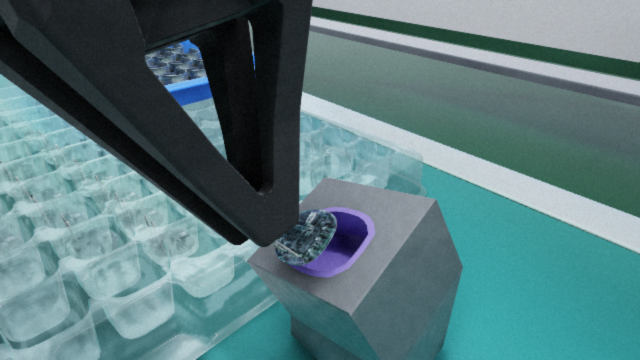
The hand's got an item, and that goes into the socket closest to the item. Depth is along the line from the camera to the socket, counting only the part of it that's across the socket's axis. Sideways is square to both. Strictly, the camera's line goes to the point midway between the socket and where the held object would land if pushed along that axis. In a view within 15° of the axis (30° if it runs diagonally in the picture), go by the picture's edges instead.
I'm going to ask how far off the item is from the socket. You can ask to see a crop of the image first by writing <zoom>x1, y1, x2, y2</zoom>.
<zoom>260, 180, 420, 340</zoom>
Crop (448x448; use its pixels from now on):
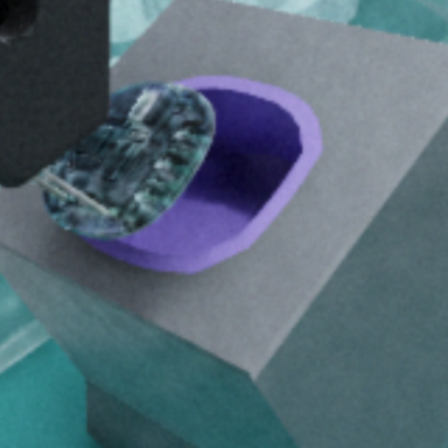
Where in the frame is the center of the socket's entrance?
[189, 165]
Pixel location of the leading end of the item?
[129, 158]
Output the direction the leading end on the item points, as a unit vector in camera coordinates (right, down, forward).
[0.58, 0.65, 0.49]
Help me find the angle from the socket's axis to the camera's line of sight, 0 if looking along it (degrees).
51
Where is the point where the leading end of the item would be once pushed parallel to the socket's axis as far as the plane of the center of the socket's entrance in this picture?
[159, 204]
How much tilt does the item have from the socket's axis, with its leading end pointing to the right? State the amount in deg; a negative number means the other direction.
10
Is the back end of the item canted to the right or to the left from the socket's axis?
Left
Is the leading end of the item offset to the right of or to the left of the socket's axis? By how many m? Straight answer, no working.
0.006 m left
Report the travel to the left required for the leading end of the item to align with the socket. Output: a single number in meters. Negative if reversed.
-0.006
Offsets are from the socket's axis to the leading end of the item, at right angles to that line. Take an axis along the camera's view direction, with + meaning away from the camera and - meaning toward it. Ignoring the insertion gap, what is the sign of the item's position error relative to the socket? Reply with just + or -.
-
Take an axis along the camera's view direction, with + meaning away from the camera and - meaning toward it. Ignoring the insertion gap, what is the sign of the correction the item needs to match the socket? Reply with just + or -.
+
